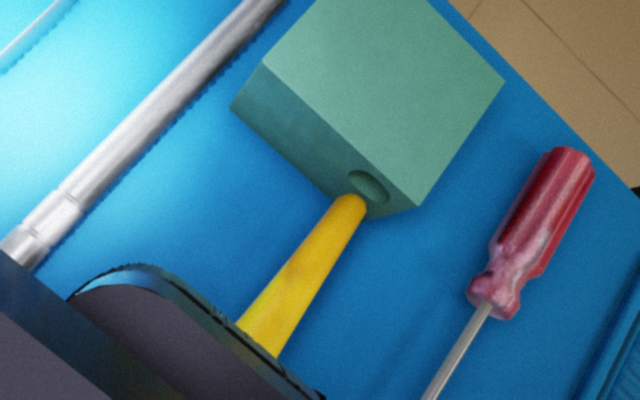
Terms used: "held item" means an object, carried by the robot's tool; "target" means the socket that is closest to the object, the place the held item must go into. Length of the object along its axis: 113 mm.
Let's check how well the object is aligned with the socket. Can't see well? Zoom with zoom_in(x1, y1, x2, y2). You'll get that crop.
zoom_in(260, 150, 420, 310)
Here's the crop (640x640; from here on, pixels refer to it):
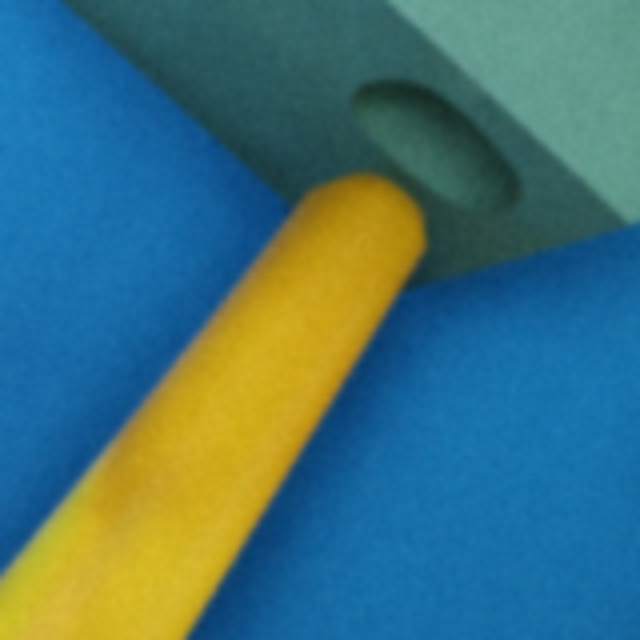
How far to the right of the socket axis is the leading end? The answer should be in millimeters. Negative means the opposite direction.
-0.4
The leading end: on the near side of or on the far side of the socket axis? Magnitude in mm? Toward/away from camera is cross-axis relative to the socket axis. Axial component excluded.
8.1 mm to the far side
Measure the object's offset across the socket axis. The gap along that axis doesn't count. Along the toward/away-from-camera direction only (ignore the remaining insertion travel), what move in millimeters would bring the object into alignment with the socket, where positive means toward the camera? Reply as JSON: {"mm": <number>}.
{"mm": 8.1}
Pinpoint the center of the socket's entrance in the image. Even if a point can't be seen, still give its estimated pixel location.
(435, 145)
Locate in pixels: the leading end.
(384, 200)
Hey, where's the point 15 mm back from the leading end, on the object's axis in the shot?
(237, 397)
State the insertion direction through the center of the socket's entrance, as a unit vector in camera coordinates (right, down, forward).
[0.57, -0.74, 0.35]
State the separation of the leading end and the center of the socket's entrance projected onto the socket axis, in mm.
1.1
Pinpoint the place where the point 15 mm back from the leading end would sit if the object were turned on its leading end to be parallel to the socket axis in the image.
(236, 398)
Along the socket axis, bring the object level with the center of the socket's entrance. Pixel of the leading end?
(394, 187)
